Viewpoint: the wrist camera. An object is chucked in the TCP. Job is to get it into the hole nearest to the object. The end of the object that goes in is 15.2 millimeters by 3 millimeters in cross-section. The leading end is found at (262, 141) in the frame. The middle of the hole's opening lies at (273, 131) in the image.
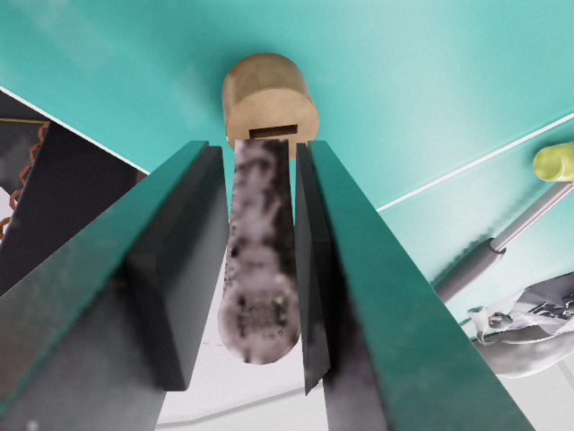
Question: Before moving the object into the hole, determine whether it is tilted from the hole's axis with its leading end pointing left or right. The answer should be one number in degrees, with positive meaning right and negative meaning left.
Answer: 11
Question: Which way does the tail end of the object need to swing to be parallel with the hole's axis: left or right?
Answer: Right
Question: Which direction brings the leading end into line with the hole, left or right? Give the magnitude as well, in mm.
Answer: 4 mm right
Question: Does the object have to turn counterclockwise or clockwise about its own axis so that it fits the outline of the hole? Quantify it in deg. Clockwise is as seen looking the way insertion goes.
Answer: 2 degrees clockwise
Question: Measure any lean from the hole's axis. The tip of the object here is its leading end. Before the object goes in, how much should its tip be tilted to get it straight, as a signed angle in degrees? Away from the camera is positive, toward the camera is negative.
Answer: +19°
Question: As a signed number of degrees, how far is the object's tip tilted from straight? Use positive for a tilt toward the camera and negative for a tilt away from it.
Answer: +19°
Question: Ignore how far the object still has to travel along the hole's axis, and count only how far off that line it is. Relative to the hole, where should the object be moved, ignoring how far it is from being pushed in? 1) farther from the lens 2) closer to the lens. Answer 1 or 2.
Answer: 1
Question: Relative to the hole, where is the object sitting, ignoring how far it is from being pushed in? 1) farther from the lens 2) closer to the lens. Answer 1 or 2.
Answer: 2
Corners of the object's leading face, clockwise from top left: (234, 138), (288, 138), (288, 143), (236, 144)
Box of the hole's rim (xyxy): [248, 124, 297, 139]
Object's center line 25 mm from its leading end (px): (261, 229)
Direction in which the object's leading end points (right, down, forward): [-0.02, -0.96, 0.28]
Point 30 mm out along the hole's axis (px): (291, 202)
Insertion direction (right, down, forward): [-0.18, -0.80, 0.57]
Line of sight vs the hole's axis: 40 degrees
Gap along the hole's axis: 15 mm
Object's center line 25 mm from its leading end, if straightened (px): (277, 213)
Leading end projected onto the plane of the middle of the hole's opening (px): (255, 109)
